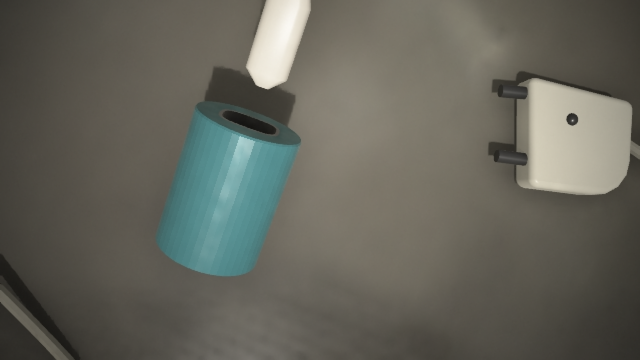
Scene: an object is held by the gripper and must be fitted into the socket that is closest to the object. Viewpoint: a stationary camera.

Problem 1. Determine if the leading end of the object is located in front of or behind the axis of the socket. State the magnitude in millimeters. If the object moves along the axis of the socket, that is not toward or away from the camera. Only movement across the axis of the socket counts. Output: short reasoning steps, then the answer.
Leading end at [262, 86], socket at [249, 122]
Gap along the axis ≈ 9.9 mm
Pushed straight in, it lands at [251, 118]
Its miss has a component of 4.1 px away from the viewer
Scale that way ≈ 0.8 px/mm
Offset = 4.1 / 0.8 = 5.1 mm
Answer: 5.1 mm behind

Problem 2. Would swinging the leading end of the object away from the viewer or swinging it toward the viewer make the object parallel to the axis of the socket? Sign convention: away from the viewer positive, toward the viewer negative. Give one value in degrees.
-3
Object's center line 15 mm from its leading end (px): [279, 34]
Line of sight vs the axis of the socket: 77 deg
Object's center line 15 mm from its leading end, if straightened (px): [280, 34]
